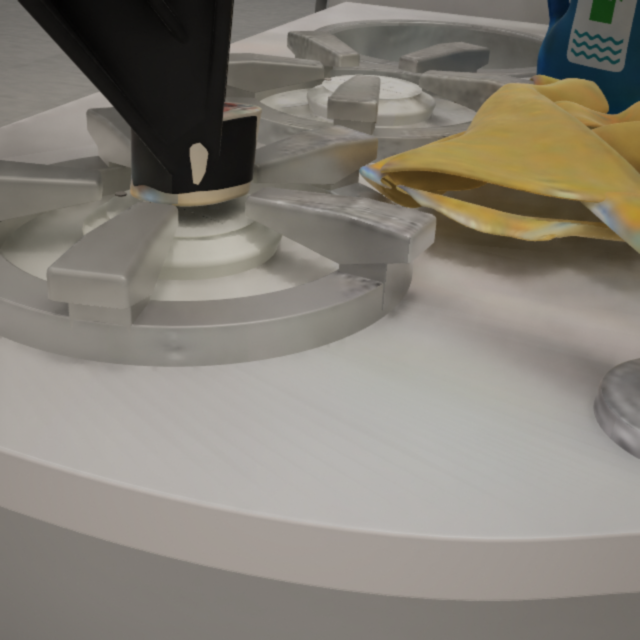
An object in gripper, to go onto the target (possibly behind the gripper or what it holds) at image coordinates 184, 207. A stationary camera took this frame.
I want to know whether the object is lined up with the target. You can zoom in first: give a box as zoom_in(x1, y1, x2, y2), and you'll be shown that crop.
zoom_in(80, 40, 360, 320)
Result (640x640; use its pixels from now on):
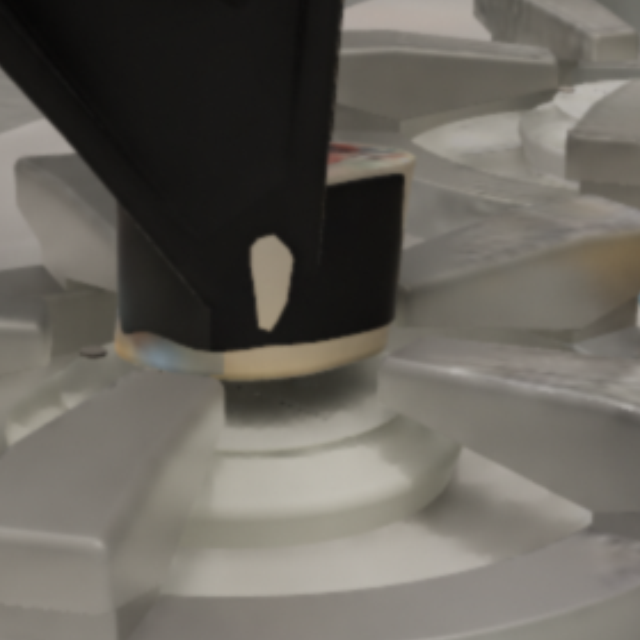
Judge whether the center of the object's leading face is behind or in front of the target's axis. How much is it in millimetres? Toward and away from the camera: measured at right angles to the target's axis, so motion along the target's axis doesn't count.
in front, 1.1 mm
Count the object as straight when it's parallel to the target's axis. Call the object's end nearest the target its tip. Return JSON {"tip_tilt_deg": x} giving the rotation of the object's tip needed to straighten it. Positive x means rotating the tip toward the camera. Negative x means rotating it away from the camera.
{"tip_tilt_deg": -7}
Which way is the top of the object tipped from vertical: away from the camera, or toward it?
away
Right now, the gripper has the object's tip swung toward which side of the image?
Right
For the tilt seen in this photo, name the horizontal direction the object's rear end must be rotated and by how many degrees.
Right, 3°
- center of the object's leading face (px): (252, 353)
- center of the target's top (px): (238, 381)
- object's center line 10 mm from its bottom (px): (247, 270)
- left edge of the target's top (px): (57, 381)
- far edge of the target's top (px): (238, 323)
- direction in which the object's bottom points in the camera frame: [0.01, 0.94, 0.34]
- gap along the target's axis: 4.0 mm
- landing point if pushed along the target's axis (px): (253, 385)
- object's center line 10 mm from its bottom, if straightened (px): (252, 273)
